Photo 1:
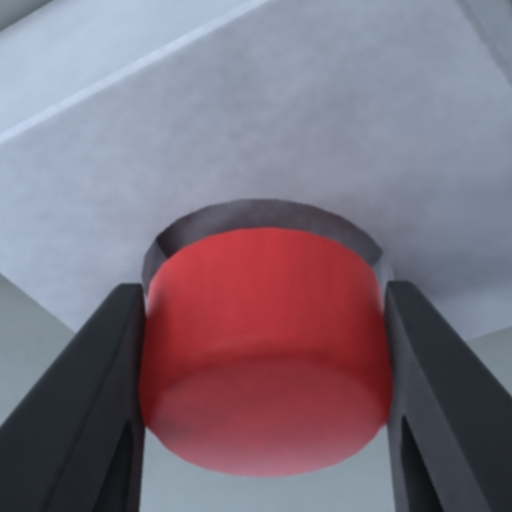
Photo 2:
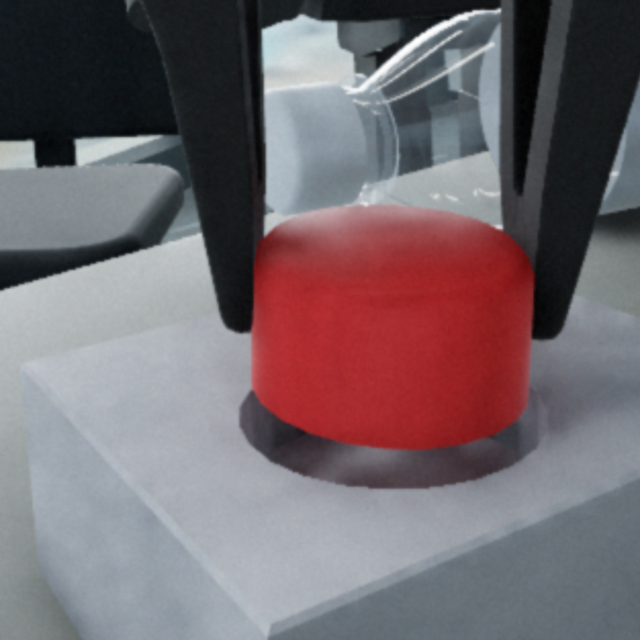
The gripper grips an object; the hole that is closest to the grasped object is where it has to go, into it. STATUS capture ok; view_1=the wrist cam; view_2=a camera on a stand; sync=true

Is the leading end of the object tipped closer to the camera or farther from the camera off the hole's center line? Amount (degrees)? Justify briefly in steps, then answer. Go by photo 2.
Leading end at [387, 378]
10 mm back along its center line: [389, 292]
If it were straight, that would be at [383, 292]
The difference has a component of 0.8 px closer to the camera
At about 3.17 px/mm, that's 0.8 / 3.17 = 0.3 mm
Its rear end leans asin(0.3 / 10) = 2° that way, so its leading end points farther from the camera
Answer: farther, 2°

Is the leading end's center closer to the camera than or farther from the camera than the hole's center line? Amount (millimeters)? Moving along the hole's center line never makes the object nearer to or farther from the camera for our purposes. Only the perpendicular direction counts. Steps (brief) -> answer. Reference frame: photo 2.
Photo 2: leading end at [387, 378], hole at [390, 408]
Photo 1: leading end at [264, 303], hole at [267, 286]
Let g be the gap along the axis, d the offset away from photo 2's camera, and s the offset to the right in photo 2
s ≈ -0.2 mm
In photo 2 it looks 3.2 mm out along the axis: 0.9 g + 0.43 d = 3.2
In photo 1 it looks 2.2 mm out along the axis: 0.79 g - 0.61 d = 2.2
Solving: g = 3.3 mm, d = 0.6 mm
Answer: farther, 0.6 mm

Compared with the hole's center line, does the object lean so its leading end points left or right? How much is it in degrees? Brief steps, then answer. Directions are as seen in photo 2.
Leading end at [387, 378]
10 mm back along its center line: [389, 292]
If it were straight, that would be at [383, 292]
The difference has a component of 5.7 px right
At about 9.25 px/mm, that's 5.7 / 9.25 = 0.6 mm
Its rear end leans asin(0.6 / 10) = 3° that way, so its leading end points left
Answer: left, 3°
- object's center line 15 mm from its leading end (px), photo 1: [266, 414]
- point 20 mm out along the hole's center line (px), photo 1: [259, 429]
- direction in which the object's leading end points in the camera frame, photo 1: [-0.01, -0.61, 0.79]
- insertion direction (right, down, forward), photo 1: [0.05, -0.59, 0.81]
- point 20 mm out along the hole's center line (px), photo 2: [383, 234]
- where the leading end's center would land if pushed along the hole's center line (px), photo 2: [388, 406]
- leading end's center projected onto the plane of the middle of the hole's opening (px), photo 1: [265, 283]

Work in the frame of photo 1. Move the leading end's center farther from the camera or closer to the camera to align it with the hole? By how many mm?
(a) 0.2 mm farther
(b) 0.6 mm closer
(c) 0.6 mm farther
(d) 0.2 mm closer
c

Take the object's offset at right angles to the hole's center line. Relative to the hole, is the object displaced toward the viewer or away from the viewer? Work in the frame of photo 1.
Toward the viewer
